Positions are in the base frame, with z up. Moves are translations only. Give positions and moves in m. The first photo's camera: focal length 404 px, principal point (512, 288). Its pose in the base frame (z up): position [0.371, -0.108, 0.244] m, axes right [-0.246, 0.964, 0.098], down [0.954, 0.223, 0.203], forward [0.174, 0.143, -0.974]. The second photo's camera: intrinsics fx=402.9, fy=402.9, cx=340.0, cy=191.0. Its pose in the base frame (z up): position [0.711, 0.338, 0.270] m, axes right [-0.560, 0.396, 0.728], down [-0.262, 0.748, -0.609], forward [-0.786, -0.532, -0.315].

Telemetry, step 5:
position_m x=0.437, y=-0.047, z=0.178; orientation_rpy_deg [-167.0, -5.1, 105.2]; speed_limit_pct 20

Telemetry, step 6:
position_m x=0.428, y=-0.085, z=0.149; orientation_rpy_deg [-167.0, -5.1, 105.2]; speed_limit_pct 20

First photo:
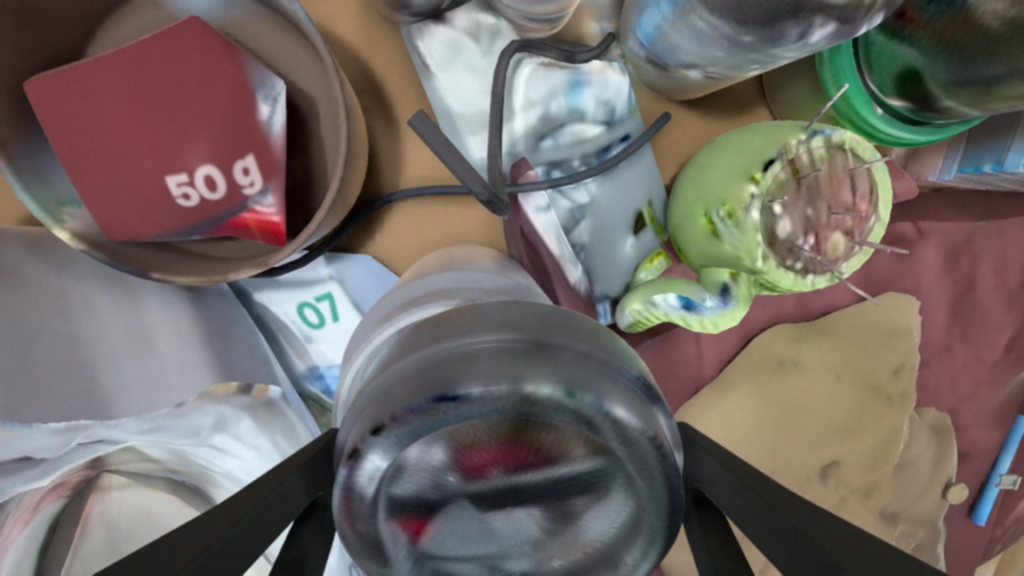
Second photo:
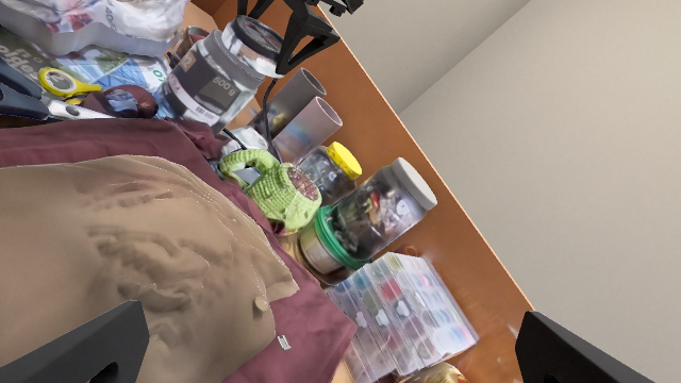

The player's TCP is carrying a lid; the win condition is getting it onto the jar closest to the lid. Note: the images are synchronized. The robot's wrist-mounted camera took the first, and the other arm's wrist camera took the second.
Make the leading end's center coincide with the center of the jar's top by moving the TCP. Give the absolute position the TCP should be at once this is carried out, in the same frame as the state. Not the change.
x=0.436, y=-0.096, z=0.136
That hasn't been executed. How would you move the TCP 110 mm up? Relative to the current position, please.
x=0.000, y=0.000, z=0.110
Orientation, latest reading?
[-167.0, -5.1, 105.2]
